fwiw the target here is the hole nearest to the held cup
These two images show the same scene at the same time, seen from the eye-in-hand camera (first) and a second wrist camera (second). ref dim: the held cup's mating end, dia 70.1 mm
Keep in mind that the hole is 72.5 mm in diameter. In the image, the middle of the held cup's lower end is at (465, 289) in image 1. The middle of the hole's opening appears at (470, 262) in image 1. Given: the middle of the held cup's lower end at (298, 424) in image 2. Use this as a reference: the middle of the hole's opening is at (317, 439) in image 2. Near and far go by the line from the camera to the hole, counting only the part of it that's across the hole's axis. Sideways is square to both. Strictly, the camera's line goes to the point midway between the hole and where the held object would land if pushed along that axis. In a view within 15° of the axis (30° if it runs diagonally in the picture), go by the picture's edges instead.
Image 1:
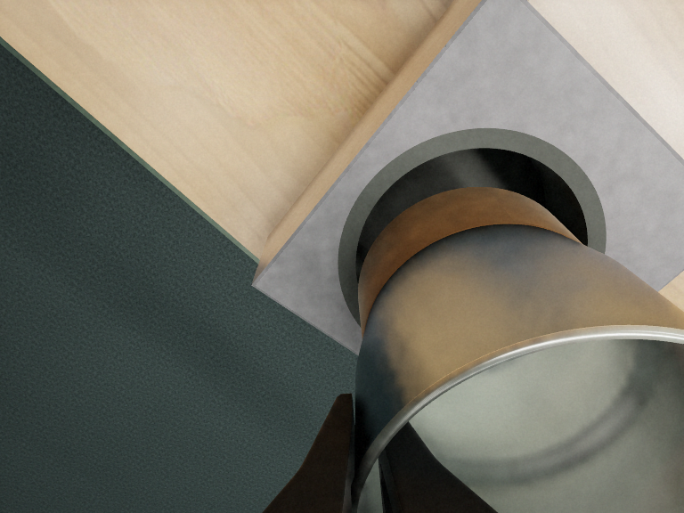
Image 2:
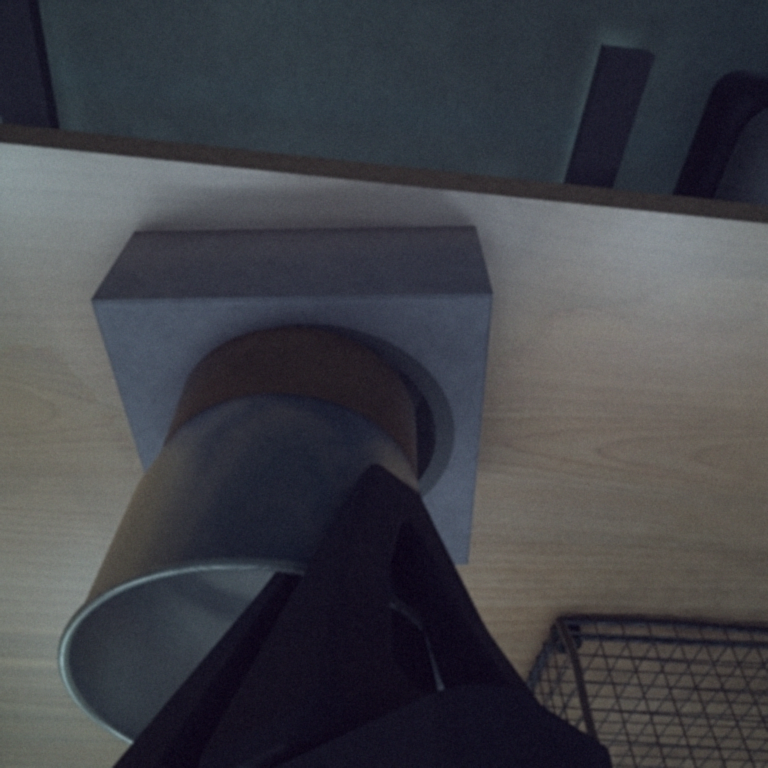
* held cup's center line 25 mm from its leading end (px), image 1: (486, 334)
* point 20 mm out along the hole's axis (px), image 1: (487, 293)
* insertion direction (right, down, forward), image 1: [0.00, -0.42, 0.91]
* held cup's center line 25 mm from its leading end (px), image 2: (289, 484)
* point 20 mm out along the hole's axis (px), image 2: (312, 487)
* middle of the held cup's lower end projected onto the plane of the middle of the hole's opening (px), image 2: (298, 421)
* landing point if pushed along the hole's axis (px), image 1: (464, 287)

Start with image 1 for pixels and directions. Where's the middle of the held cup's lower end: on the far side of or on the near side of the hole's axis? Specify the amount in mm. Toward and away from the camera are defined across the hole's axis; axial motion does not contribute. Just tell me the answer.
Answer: 7.4 mm to the far side

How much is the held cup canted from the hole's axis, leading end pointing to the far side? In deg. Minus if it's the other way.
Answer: 0

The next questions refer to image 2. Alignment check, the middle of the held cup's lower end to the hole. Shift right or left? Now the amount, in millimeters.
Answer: 6.1 mm right

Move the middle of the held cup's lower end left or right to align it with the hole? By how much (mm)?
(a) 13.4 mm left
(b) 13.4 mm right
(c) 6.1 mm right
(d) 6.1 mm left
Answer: c
